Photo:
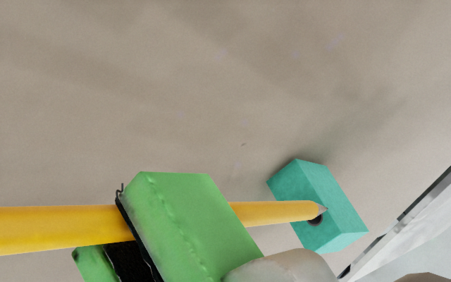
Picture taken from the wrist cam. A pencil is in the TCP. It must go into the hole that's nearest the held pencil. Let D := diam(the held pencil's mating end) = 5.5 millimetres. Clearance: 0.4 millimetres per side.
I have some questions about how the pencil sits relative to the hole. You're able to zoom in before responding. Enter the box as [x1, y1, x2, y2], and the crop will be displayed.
[280, 150, 380, 250]
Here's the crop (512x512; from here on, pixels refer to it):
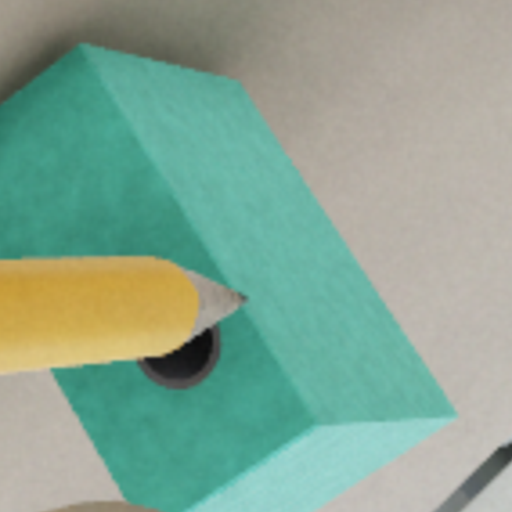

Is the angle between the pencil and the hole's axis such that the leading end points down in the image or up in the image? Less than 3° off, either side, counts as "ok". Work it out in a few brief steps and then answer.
Leading end at (245, 299)
30 mm back along its center line: (99, 309)
If it were straight, that would be at (81, 291)
The difference has a component of 17.4 px down in the image
At about 14.44 px/mm, that's 17.4 / 14.44 = 1.2 mm
Its rear end leans asin(1.2 / 30) = 2° that way, so its leading end points up in the image
Answer: ok

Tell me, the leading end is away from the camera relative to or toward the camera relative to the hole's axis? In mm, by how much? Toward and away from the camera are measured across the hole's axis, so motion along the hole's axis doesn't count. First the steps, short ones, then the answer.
Leading end at (245, 299), hole at (176, 340)
Gap along the axis ≈ 0.8 mm
Pushed straight in, it lands at (249, 299)
Its miss has a component of 73.0 px toward the camera
Scale that way ≈ 11.63 px/mm
Offset = 73.0 / 11.63 = 6.3 mm
Answer: Toward, 6.3 mm

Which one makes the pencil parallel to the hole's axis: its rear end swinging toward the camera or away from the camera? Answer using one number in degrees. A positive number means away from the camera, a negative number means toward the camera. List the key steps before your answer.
If it were straight, the pencil would be seen about 22° from end-on
It's seen about 19° from end-on
Its rear end leans 22 - 19 = 3° toward the camera, so its leading end points away from the camera
Answer: +3

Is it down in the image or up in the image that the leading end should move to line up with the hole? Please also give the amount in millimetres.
Down, 3.5 mm

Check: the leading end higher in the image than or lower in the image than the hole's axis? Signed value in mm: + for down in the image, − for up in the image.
-3.5
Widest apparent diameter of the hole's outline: 79 px
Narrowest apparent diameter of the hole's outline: 72 px
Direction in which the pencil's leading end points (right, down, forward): [0.52, 0.10, 0.85]
